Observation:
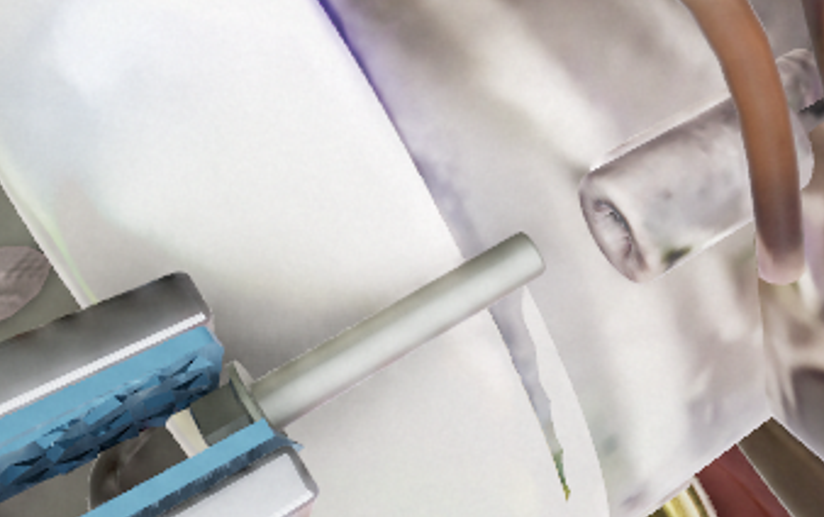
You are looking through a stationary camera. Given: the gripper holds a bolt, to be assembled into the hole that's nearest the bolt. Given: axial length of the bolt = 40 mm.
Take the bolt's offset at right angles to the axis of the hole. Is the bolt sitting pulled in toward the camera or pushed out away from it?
Pushed out away from the camera, 7.5 mm.

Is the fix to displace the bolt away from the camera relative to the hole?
No

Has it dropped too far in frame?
No

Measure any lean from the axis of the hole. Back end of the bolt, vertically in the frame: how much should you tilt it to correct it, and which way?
2°, up

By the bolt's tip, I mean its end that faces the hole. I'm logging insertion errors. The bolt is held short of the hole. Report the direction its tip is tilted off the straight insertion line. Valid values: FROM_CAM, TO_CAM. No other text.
TO_CAM

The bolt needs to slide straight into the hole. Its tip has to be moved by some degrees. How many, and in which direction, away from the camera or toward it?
6 degrees, away from the camera.
